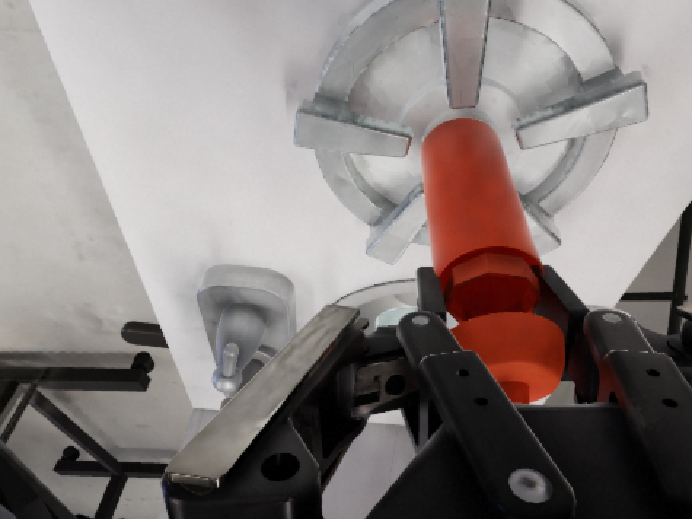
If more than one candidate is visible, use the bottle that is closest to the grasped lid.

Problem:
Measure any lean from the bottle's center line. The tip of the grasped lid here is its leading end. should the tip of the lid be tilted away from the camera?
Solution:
yes

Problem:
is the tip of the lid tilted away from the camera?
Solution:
no

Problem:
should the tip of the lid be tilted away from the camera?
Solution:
yes
